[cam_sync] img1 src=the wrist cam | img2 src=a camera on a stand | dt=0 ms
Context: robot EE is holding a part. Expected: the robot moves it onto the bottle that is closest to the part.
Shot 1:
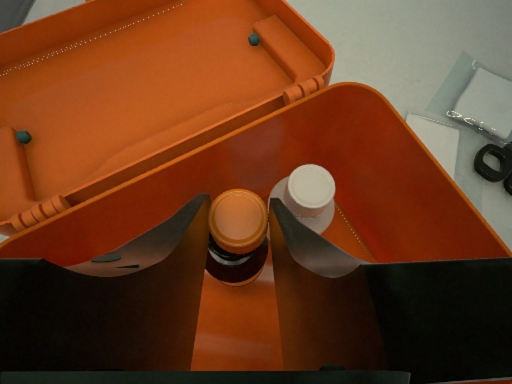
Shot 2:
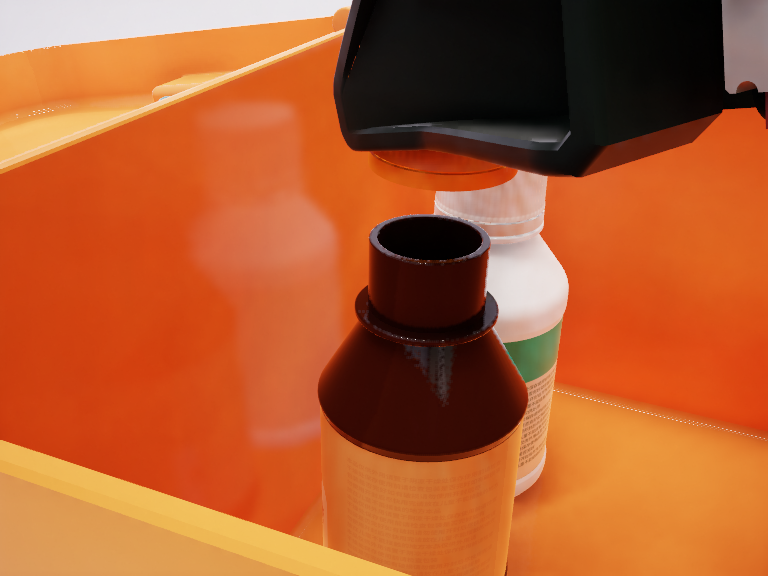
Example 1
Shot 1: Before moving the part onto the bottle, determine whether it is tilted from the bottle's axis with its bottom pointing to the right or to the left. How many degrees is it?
0 deg
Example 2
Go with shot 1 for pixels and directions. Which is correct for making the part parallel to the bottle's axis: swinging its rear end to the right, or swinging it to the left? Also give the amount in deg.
0 deg
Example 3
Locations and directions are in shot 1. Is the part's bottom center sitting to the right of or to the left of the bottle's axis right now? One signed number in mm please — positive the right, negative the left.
5.2
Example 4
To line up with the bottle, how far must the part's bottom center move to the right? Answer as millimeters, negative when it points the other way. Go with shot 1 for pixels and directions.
-5.2
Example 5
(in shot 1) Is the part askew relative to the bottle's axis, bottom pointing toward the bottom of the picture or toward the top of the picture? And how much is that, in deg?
up, 1 deg
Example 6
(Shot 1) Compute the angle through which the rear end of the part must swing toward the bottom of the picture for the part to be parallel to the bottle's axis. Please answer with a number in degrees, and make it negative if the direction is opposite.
-1
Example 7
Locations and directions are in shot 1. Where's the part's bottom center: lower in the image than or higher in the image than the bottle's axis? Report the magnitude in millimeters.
higher, 3.0 mm
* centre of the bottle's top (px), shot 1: (230, 235)
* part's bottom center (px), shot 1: (239, 224)
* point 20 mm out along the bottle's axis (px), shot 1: (228, 227)
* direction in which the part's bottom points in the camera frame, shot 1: [-0.01, 0.32, 0.95]
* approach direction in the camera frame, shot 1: [-0.02, 0.33, 0.94]
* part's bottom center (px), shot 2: (442, 164)
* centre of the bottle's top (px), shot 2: (429, 237)
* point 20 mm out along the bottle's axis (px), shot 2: (434, 138)
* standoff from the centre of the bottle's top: 13.1 mm
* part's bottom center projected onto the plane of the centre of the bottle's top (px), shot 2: (439, 226)
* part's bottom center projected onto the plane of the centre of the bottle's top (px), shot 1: (240, 230)
